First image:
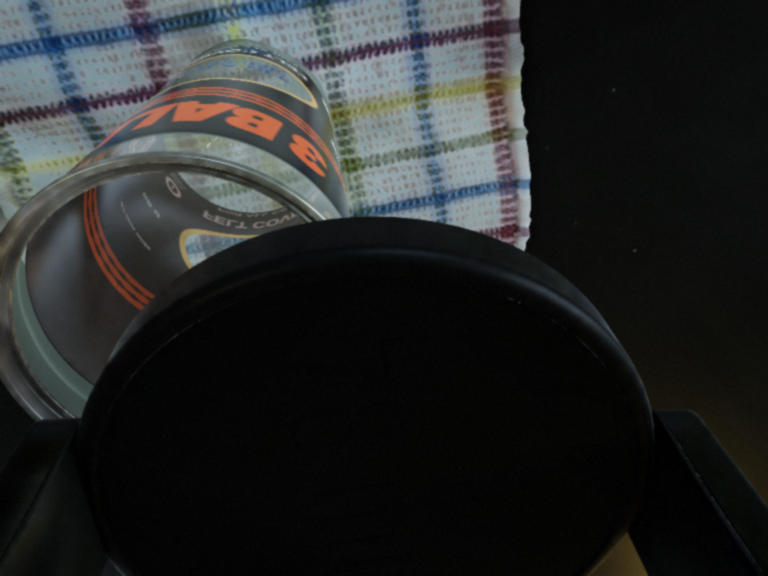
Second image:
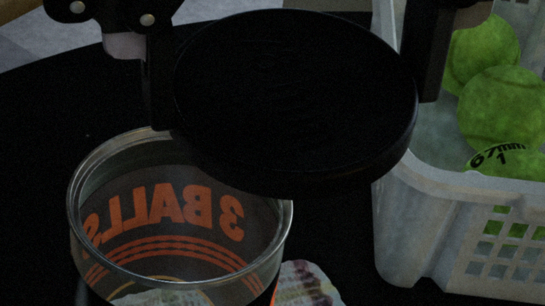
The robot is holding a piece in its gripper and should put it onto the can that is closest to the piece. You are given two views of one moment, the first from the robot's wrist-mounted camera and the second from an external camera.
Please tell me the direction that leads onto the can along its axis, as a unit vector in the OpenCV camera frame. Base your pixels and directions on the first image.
[-0.12, -0.47, 0.88]

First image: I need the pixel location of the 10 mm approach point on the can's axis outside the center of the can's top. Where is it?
(178, 370)

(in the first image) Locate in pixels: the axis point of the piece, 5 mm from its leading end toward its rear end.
(371, 481)

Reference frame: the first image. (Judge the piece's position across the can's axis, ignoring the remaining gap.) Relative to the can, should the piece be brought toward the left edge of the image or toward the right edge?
It should be brought toward the left edge.

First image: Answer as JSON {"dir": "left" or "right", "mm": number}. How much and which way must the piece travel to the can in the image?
{"dir": "left", "mm": 32.2}

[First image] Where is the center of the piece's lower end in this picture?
(369, 455)

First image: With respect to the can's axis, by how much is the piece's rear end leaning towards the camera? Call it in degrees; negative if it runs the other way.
-3

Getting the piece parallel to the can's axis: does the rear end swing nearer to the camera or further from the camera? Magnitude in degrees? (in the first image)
nearer, 3°

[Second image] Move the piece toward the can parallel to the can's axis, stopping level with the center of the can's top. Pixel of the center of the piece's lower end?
(275, 188)

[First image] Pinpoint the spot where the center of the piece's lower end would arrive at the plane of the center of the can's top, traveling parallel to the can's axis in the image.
(351, 327)

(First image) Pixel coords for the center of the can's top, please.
(187, 340)

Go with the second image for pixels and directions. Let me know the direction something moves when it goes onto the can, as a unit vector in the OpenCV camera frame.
[-0.12, 0.73, 0.67]

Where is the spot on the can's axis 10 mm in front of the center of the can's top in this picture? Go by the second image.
(182, 176)

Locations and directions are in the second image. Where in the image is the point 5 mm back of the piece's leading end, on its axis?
(291, 95)

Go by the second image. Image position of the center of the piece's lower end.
(289, 106)

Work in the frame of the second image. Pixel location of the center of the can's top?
(181, 197)

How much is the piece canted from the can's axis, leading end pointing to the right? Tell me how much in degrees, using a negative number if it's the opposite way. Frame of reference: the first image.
3

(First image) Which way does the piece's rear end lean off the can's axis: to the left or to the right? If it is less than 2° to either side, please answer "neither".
left

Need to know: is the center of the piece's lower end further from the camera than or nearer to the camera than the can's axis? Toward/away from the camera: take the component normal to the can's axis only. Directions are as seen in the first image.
nearer

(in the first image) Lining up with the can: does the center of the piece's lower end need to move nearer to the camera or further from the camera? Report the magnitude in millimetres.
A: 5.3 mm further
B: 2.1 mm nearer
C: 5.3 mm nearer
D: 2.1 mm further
A

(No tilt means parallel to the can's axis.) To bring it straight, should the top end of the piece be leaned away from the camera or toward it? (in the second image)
Lean it 4 degrees away from the camera.

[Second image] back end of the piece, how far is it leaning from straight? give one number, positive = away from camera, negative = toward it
-4°
